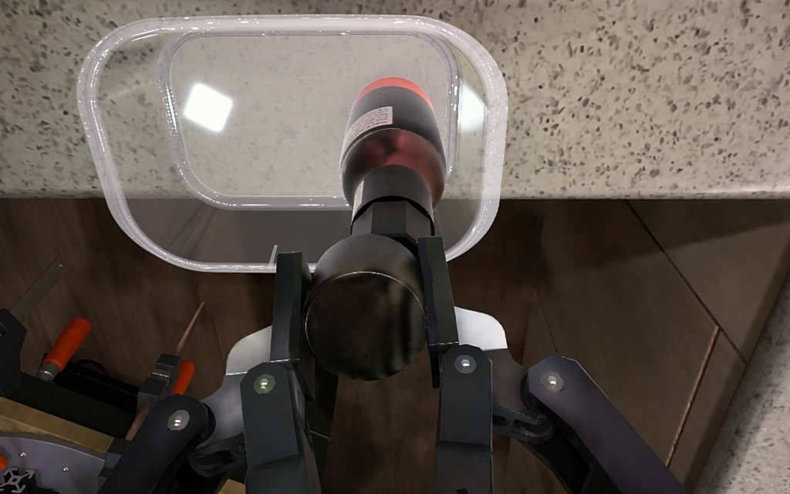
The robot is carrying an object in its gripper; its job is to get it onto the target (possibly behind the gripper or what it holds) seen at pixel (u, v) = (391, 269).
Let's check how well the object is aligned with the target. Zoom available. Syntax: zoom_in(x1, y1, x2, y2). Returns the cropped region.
zoom_in(220, 190, 430, 400)
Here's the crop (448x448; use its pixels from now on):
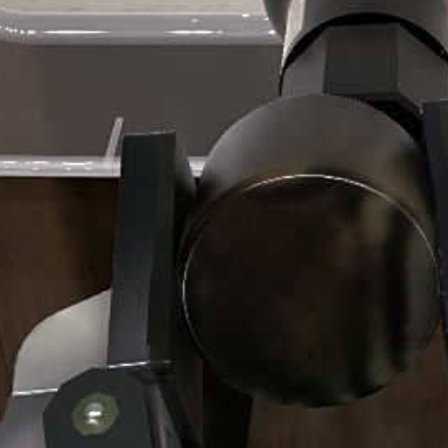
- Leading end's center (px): [316, 206]
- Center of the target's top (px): [366, 170]
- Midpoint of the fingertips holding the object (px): [310, 158]
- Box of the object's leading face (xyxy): [196, 92, 435, 312]
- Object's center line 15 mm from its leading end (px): [313, 256]
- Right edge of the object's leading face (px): [437, 212]
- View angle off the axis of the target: 34°
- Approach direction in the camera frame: [0.01, -0.52, 0.85]
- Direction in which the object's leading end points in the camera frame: [-0.02, -0.37, 0.93]
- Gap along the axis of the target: 1.25 cm
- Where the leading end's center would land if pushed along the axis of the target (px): [320, 158]
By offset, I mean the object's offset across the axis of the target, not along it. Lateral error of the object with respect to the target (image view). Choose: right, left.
Left
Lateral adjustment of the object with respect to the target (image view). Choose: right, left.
Right
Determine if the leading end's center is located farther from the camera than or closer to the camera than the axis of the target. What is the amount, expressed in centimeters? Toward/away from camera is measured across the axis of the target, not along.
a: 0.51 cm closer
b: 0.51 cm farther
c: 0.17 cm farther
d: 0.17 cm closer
d
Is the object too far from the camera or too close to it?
Too close to the camera, by 1.7 mm.
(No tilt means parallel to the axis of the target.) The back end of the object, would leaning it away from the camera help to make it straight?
Yes
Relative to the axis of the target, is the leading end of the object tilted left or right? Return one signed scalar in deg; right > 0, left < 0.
-1
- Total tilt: 10°
